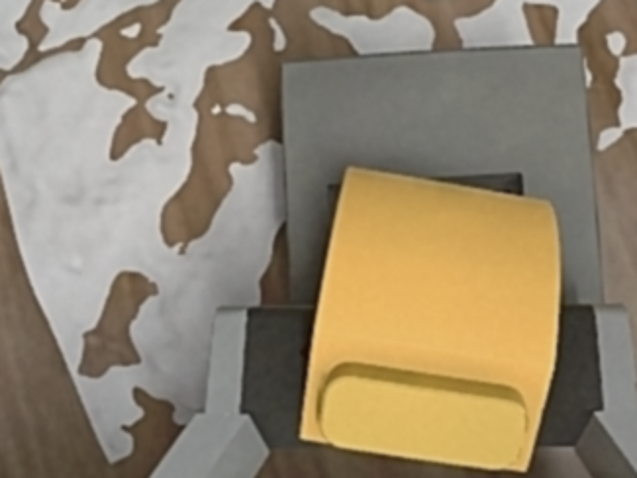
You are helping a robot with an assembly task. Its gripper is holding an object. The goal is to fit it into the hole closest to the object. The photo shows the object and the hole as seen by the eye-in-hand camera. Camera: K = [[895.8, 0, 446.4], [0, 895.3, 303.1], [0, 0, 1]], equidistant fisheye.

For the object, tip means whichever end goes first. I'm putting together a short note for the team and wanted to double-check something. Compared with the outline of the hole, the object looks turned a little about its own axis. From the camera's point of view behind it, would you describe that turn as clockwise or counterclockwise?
Clockwise
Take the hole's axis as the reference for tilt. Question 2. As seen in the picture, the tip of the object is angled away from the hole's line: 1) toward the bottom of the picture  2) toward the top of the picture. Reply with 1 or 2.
2
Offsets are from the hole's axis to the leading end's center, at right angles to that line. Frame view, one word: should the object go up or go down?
up
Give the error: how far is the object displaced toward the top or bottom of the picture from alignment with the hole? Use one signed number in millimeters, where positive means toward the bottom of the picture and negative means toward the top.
+1 mm
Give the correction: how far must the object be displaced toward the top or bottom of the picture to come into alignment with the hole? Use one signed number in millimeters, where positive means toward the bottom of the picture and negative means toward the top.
-1 mm
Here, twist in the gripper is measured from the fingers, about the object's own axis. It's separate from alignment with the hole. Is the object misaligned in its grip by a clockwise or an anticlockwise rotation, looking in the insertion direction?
Clockwise
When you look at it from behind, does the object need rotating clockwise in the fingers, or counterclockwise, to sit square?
counterclockwise
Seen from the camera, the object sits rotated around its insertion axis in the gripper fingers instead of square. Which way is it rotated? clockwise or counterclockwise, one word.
clockwise
